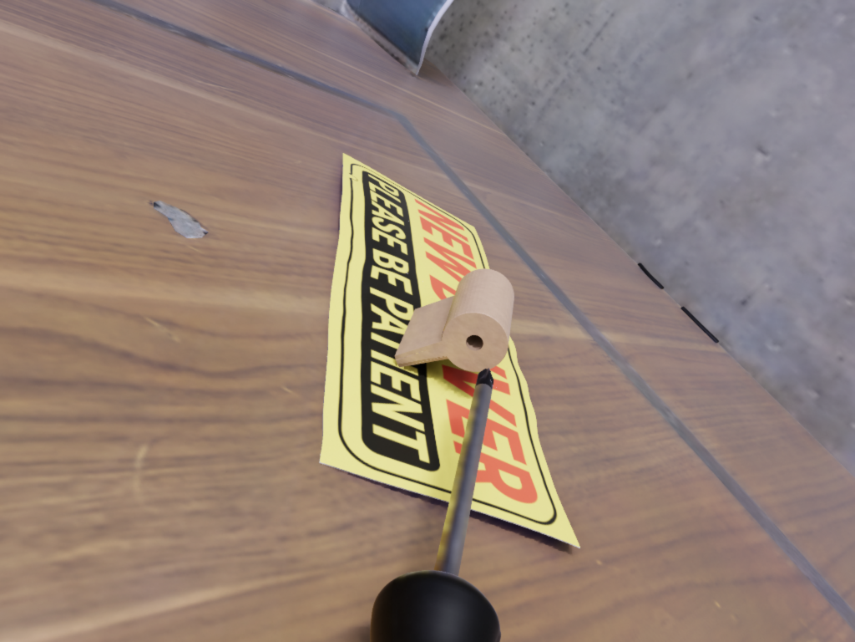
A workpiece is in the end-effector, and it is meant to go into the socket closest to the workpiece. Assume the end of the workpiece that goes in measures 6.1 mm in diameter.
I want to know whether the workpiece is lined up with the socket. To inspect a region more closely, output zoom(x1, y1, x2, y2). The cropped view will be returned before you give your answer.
zoom(440, 320, 540, 420)
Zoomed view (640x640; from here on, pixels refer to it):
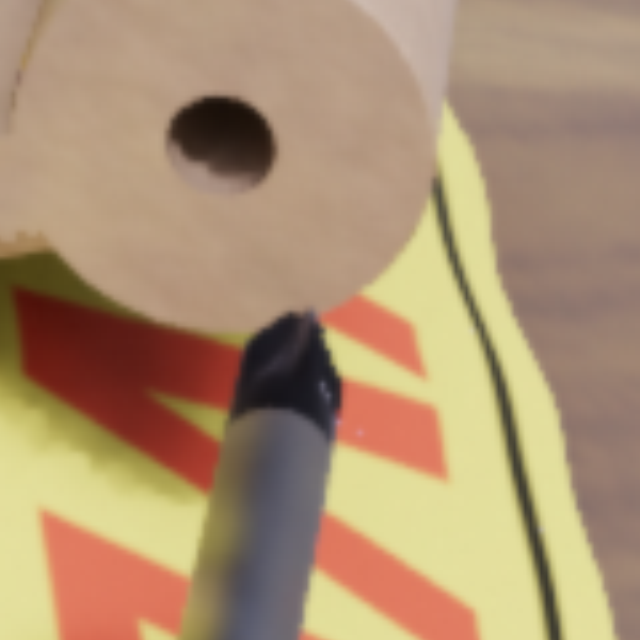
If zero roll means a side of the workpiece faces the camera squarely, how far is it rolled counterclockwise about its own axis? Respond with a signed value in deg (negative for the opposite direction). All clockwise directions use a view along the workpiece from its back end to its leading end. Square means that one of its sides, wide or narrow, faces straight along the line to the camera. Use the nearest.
27
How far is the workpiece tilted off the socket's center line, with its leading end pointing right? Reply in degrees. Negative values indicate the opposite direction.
1
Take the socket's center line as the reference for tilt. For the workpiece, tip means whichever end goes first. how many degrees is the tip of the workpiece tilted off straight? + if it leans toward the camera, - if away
+2°
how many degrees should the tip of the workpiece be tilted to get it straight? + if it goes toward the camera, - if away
-2°
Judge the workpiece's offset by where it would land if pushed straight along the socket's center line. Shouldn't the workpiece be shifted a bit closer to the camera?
No
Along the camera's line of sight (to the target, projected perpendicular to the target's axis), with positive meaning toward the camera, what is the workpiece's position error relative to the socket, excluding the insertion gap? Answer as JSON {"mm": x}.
{"mm": 1}
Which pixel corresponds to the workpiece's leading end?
(303, 319)
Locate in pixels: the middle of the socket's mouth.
(220, 146)
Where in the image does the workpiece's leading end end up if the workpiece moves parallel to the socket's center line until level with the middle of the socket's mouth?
(332, 149)
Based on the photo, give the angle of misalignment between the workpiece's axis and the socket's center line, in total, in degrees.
2 deg
